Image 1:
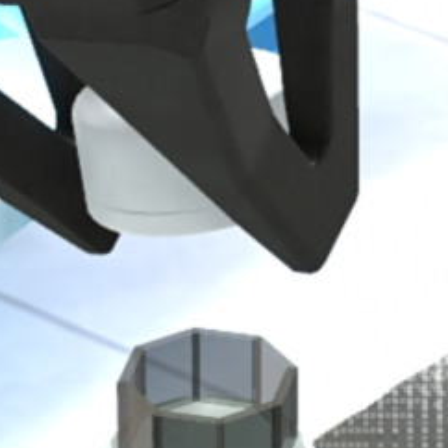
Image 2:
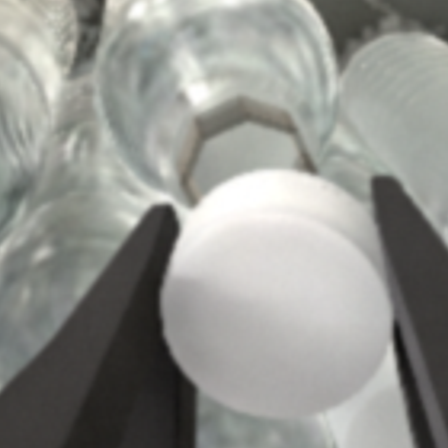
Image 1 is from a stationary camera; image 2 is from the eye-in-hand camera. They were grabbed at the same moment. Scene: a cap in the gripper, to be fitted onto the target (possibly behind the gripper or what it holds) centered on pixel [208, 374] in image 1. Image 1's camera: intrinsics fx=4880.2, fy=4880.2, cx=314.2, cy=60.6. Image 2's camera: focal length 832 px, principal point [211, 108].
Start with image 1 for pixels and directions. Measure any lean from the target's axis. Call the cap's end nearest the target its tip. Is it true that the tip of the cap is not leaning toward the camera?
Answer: No
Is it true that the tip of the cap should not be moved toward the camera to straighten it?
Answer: Yes
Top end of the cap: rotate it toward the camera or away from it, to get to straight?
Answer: Toward
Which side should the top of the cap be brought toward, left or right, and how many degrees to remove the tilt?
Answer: Right, 9.5°
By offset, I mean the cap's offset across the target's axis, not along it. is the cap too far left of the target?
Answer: yes
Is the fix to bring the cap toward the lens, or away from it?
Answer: Away from the lens, 1 mm.
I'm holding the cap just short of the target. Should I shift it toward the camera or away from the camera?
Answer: I should shift it away from the camera.
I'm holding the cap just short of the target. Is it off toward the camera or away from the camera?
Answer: It's off toward the camera.
